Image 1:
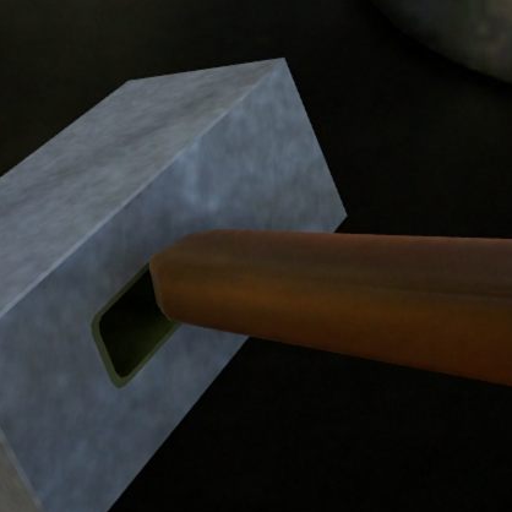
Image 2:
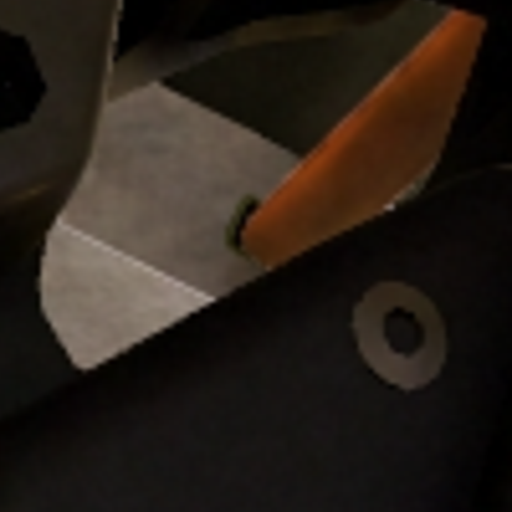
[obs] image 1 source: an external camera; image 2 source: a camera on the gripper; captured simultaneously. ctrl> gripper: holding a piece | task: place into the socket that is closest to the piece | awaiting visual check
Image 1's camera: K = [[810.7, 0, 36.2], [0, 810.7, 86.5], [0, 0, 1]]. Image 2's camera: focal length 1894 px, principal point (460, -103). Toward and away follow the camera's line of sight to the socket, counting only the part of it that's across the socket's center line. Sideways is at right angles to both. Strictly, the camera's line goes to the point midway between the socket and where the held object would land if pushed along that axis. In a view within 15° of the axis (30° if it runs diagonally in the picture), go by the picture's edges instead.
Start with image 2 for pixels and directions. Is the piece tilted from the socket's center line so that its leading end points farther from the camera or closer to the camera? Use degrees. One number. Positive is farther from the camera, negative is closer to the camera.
-1
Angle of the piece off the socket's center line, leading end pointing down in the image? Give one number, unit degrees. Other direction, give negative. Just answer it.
1
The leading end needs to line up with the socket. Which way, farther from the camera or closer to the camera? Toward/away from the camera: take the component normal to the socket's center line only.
Farther
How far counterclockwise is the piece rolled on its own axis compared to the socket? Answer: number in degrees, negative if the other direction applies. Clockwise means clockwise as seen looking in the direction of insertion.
-12
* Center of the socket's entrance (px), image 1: (142, 317)
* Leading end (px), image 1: (171, 270)
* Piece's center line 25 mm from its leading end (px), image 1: (390, 298)
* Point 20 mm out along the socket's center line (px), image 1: (289, 343)
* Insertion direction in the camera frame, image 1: [-0.61, 0.10, 0.79]
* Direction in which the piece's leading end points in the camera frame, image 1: [-0.62, 0.08, 0.78]
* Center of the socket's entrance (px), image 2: (280, 241)
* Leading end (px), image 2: (274, 252)
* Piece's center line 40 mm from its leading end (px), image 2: (415, 106)
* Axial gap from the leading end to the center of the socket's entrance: 6 mm
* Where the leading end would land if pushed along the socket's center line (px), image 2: (255, 271)
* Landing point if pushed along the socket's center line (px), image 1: (131, 266)
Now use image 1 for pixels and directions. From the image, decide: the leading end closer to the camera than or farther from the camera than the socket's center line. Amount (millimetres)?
Closer, 3 mm
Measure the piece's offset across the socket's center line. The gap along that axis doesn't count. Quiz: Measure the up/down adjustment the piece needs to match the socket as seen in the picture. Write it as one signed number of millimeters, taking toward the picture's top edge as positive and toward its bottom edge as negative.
-6 mm
